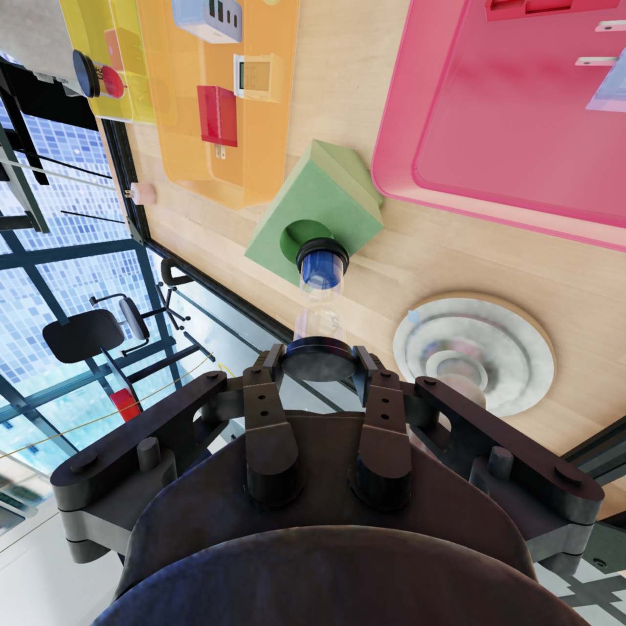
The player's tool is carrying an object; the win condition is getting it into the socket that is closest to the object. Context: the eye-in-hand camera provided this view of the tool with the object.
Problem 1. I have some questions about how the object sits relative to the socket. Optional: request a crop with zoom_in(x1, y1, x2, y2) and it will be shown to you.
zoom_in(230, 190, 440, 400)
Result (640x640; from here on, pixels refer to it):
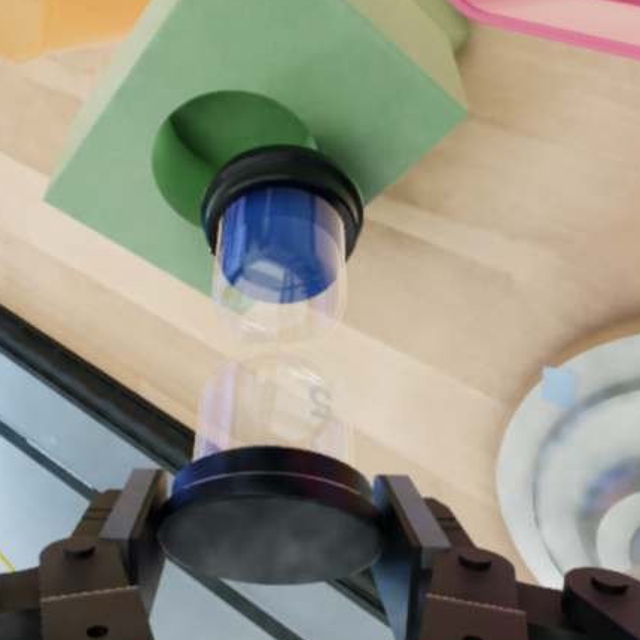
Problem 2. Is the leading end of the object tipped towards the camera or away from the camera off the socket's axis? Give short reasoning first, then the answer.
If it were straight, the object would be seen about 37° from end-on
It's seen about 40° from end-on
Its tail end leans 40 - 37 = 3° away from the camera, so its leading end points towards the camera
Answer: Towards
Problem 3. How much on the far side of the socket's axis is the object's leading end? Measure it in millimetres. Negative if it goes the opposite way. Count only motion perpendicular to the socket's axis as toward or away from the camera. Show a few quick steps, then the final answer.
Leading end at x=282, y=210, socket at x=235, y=169
Gap along the axis ≈ 8.5 mm
Pushed straight in, it lands at x=282, y=193
Its miss has a component of 20.1 px away from the camera
Scale that way ≈ 2.93 px/mm
Offset = 20.1 / 2.93 = 6.9 mm
Answer: 6.9
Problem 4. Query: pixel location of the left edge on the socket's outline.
x=151, y=164
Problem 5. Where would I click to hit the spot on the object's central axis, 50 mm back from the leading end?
x=277, y=346
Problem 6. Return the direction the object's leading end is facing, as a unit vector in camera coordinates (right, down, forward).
[0.05, -0.81, 0.59]
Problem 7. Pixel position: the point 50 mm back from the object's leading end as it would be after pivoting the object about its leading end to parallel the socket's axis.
x=278, y=338
